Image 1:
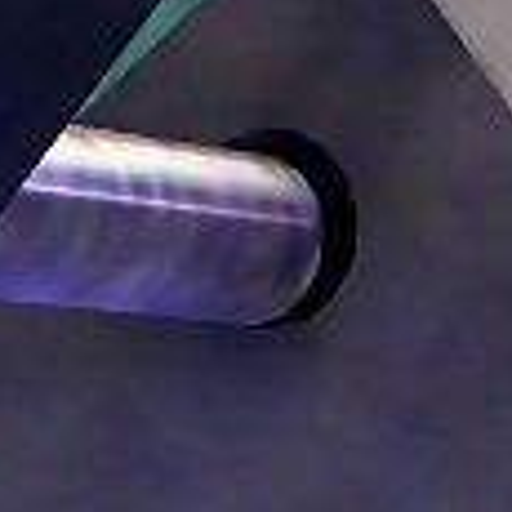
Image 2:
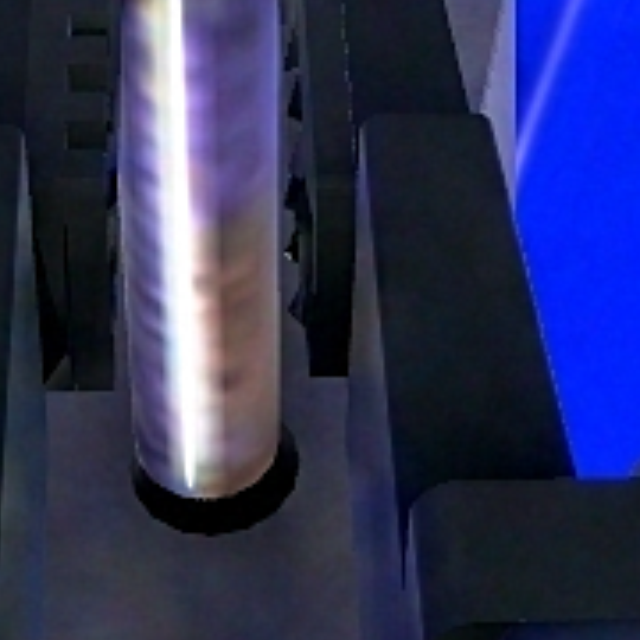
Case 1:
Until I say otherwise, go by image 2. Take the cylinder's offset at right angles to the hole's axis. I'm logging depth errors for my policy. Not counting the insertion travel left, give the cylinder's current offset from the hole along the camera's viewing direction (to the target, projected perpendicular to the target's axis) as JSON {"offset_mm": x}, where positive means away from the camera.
{"offset_mm": 1}
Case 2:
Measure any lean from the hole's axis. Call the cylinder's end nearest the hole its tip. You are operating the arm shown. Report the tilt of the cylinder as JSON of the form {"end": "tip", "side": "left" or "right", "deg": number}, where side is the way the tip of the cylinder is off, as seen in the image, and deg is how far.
{"end": "tip", "side": "left", "deg": 4}
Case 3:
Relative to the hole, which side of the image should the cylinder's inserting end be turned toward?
Right
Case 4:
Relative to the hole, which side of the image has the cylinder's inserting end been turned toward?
Left
